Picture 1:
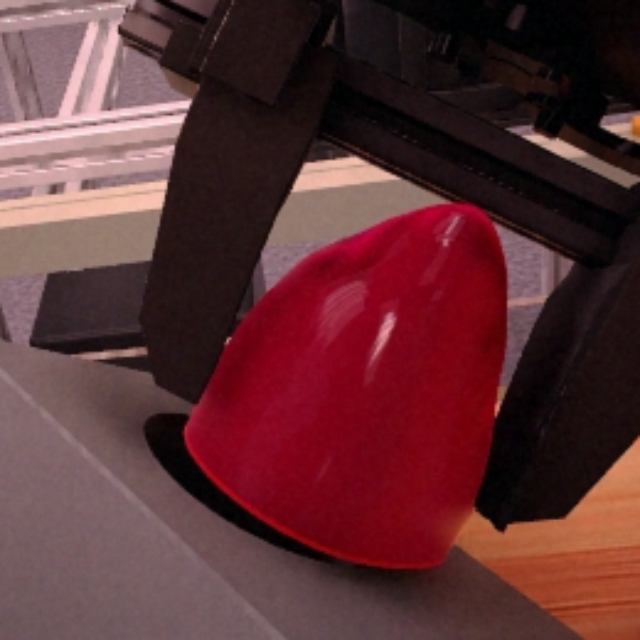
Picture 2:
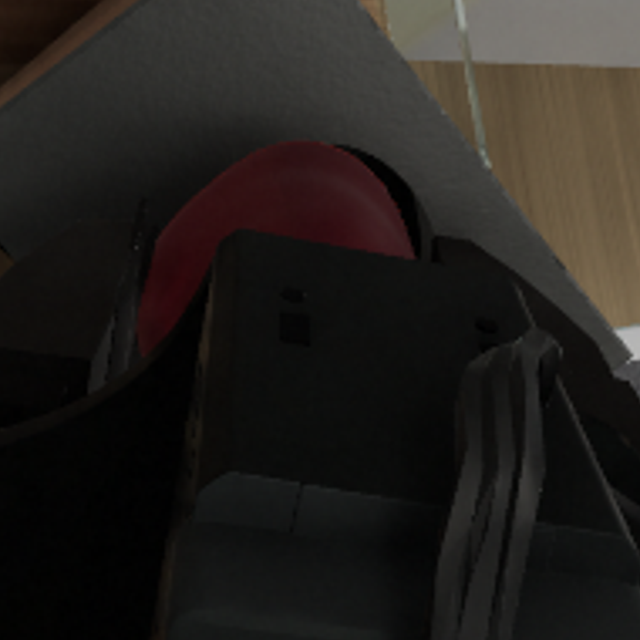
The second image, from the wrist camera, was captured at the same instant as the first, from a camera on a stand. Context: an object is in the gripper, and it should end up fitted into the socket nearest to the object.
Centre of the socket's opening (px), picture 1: (278, 489)
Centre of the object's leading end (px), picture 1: (311, 492)
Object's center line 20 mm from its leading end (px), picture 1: (374, 365)
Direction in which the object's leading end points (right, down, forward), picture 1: [-0.43, 0.89, 0.13]
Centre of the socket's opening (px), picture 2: (309, 291)
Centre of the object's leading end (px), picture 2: (285, 281)
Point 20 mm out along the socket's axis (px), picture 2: (318, 340)
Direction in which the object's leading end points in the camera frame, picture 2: [-0.08, -0.09, 0.99]
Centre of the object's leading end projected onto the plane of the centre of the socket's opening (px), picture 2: (284, 276)
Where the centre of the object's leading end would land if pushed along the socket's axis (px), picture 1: (304, 505)
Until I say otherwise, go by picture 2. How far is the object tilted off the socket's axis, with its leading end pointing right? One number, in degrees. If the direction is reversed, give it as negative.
0
